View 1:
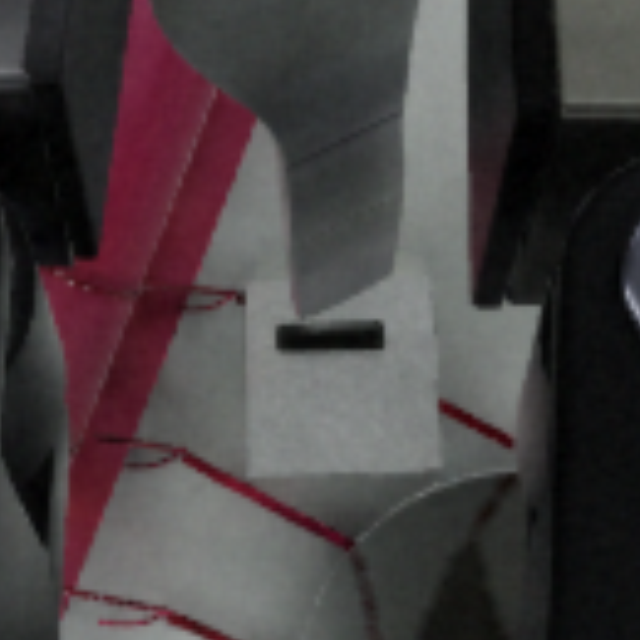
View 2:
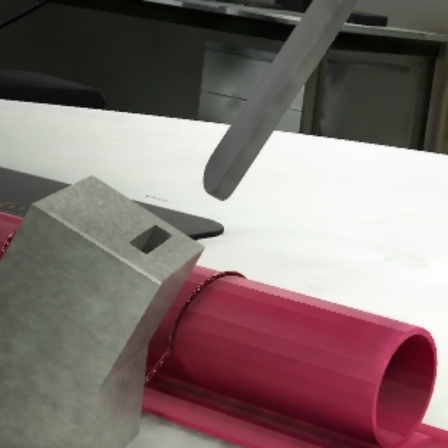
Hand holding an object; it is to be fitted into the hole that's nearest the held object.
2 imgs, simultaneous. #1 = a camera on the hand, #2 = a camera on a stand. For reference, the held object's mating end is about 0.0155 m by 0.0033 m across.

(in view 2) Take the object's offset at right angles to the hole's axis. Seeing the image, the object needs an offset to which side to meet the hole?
The left
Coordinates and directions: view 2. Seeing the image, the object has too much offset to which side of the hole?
The right
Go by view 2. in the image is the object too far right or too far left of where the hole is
too far right
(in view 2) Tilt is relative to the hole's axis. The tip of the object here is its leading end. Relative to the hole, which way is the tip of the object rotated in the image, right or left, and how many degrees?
Left, 2.3 degrees
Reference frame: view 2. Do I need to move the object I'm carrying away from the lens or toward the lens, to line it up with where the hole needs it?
I need to move it away from the lens.
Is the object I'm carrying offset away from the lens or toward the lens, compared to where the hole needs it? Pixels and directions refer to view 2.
It's offset toward the lens.
